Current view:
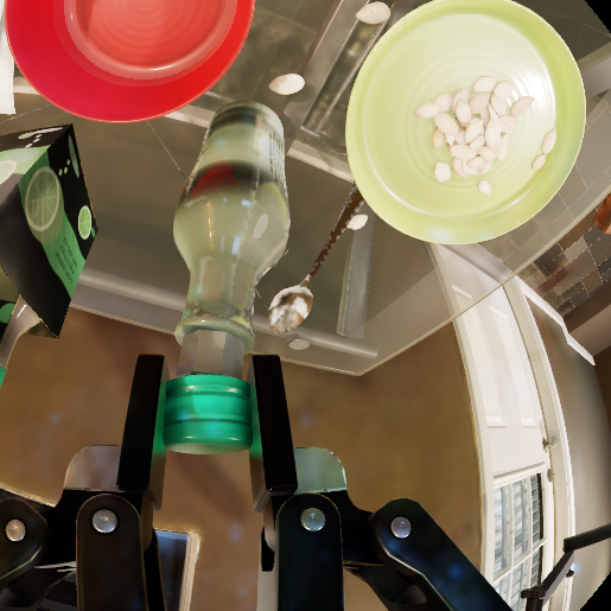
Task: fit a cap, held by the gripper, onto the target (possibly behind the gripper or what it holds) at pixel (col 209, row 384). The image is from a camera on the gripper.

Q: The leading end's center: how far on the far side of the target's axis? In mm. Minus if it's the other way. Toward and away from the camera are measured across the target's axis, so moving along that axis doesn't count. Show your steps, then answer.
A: Leading end at [207, 390], target at [209, 384]
Gap along the axis ≈ 3.7 mm
Pushed straight on, it lands at [208, 378]
Its miss has a component of 5.9 px nearer to the camera
Scale that way ≈ 1.12 px/mm
Offset = 5.9 / 1.12 = 5.3 mm
Final answer: -5.3
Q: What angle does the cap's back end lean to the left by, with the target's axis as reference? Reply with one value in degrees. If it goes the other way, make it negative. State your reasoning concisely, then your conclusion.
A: Leading end at [207, 390]
10 mm back along its center line: [207, 424]
If it were straight, that would be at [202, 424]
The difference has a component of 4.8 px to the right
At about 3.72 px/mm, that's 4.8 / 3.72 = 1.3 mm
Its back end leans asin(1.3 / 10) = 7° that way, so its leading end points to the left
Final answer: -7
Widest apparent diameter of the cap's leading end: 91 px
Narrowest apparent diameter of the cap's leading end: 30 px
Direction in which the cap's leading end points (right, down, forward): [-0.04, -0.82, 0.57]
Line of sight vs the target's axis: 71°
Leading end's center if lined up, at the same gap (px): [207, 395]
